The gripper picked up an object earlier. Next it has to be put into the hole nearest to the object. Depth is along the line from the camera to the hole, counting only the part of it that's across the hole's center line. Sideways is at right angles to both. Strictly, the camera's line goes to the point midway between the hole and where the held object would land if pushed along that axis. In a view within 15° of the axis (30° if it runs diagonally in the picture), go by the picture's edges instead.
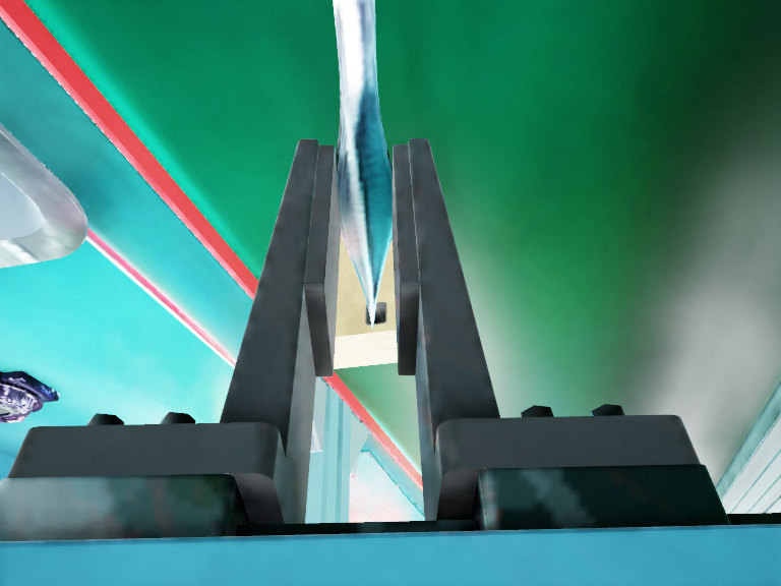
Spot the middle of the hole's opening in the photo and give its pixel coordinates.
[376, 313]
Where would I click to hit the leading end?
[372, 324]
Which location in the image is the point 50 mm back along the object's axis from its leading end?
[365, 210]
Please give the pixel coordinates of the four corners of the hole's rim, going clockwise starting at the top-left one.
[366, 304], [385, 302], [385, 322], [366, 324]
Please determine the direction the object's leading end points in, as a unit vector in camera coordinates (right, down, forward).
[0.00, 0.55, 0.83]
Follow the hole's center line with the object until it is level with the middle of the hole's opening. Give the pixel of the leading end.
[378, 336]
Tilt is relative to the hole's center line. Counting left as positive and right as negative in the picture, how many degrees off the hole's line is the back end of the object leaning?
-11.8°
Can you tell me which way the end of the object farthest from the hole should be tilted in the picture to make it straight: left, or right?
Left
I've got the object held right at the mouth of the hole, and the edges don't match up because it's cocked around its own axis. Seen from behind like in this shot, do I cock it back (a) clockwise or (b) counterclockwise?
a
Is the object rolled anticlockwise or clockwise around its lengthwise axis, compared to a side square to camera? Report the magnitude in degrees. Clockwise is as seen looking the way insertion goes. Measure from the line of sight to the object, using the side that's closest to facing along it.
Anticlockwise, 7.6 deg
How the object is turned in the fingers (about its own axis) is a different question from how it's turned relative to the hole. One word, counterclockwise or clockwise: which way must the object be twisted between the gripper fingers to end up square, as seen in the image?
clockwise
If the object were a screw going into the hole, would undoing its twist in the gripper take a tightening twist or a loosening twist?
It would take a tightening twist of 10.0 degrees.
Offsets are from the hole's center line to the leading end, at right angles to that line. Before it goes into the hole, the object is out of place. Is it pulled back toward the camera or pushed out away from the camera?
Pulled back
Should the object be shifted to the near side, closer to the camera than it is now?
No
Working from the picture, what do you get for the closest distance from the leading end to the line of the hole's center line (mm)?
8 mm
